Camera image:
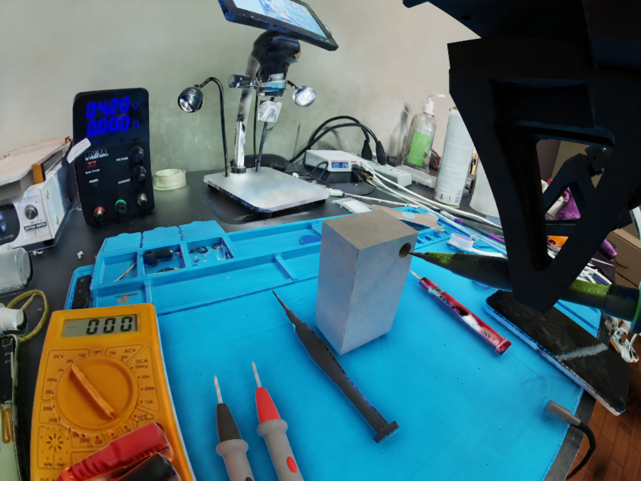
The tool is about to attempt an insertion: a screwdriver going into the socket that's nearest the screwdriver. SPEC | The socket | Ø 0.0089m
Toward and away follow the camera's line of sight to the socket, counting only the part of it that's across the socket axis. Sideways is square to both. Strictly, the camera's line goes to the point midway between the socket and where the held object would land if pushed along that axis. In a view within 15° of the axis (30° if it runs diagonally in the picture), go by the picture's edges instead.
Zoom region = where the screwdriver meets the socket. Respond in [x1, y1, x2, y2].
[370, 220, 470, 320]
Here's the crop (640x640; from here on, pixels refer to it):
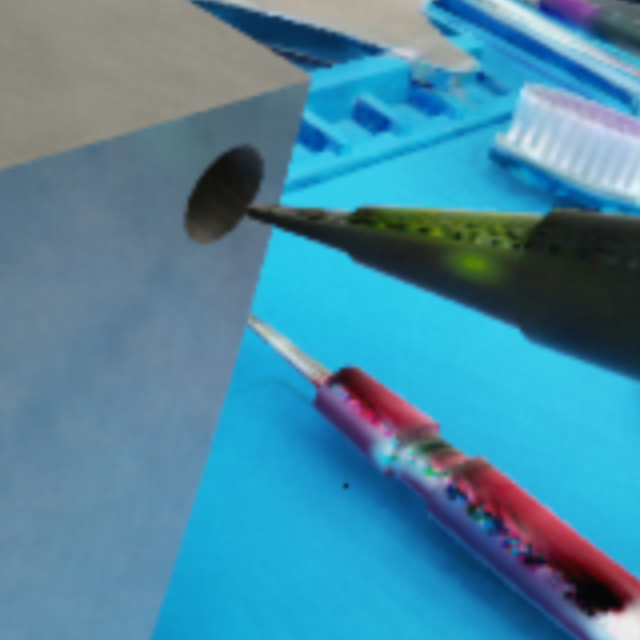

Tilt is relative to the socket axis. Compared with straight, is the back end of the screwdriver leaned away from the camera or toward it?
Toward the camera

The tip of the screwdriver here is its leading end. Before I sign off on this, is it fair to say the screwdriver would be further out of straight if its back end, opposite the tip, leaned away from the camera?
No

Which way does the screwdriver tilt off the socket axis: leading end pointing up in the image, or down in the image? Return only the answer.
Down

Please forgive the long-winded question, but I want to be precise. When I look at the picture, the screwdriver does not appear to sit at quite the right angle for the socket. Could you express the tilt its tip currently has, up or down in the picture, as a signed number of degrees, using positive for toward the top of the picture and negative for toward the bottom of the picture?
-17°
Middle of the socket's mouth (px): x=224, y=195
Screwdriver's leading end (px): x=250, y=210
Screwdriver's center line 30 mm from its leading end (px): x=575, y=284
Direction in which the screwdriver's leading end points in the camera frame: [-0.52, -0.14, 0.85]
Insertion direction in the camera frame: [-0.51, -0.46, 0.73]
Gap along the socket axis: 3.1 mm
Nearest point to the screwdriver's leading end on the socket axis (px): x=251, y=213
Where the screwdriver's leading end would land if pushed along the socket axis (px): x=223, y=191
